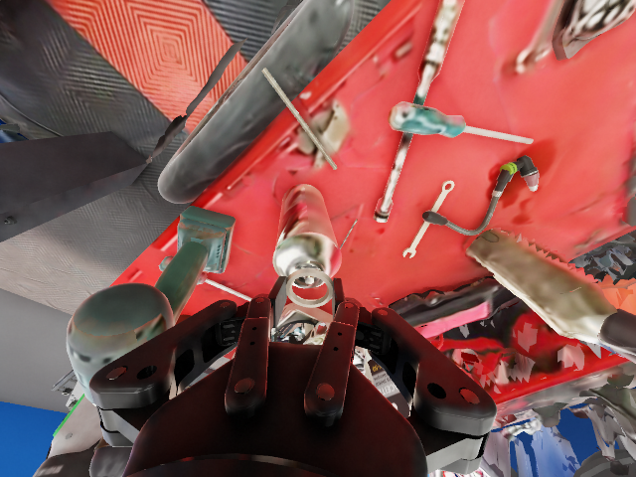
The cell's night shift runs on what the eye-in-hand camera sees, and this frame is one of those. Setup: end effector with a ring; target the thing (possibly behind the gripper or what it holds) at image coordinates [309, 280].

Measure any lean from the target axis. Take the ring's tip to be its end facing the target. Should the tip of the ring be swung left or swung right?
It should be swung left.

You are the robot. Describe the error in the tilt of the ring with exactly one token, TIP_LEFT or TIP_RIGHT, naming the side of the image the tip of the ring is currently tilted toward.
TIP_RIGHT

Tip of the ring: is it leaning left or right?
Right.

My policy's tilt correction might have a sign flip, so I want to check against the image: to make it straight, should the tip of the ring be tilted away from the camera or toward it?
The tip should be tilted toward the camera.

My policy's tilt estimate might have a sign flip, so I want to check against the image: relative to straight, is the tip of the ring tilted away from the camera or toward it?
The tip is tilted away from the camera.

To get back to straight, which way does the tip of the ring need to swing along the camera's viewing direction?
Toward the camera
